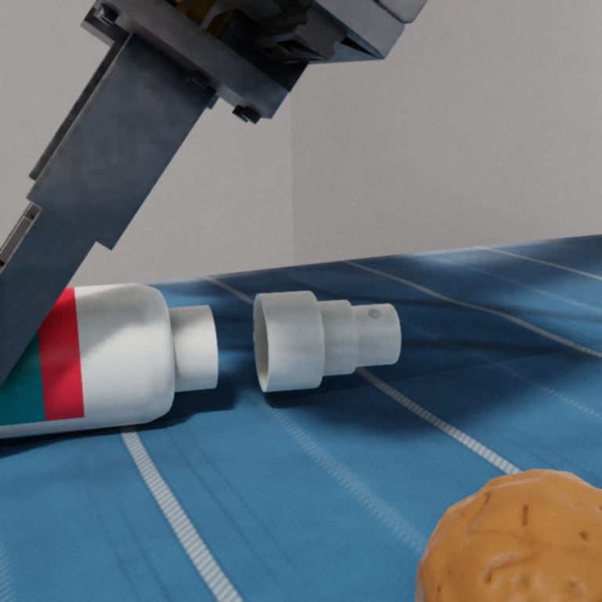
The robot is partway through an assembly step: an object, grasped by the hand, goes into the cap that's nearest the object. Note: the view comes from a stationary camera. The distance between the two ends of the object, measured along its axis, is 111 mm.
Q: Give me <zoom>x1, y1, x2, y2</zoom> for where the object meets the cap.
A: <zoom>0, 140, 340, 480</zoom>
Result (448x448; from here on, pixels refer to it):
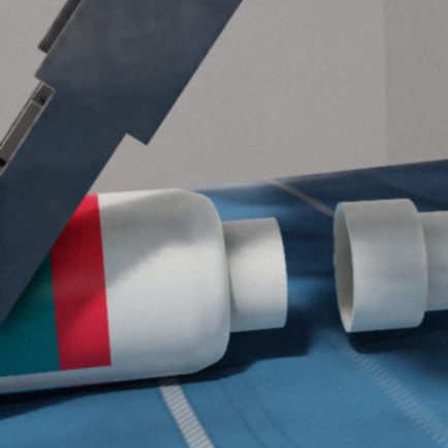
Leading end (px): (277, 272)
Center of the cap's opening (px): (343, 267)
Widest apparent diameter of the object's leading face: 109 px
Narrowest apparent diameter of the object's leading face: 16 px
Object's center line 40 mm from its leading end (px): (57, 291)
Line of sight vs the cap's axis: 81°
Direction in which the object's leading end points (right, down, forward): [0.97, -0.07, 0.24]
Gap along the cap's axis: 12.4 mm
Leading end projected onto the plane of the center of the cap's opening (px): (343, 267)

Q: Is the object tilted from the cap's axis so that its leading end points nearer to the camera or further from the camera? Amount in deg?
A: Further, 3°

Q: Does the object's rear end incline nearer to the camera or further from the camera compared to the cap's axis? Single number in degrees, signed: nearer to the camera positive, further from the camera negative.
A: 3

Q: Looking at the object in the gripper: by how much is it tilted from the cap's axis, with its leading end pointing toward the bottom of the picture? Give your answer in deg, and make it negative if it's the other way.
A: -1
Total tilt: 3°
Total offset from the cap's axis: 0.2 mm
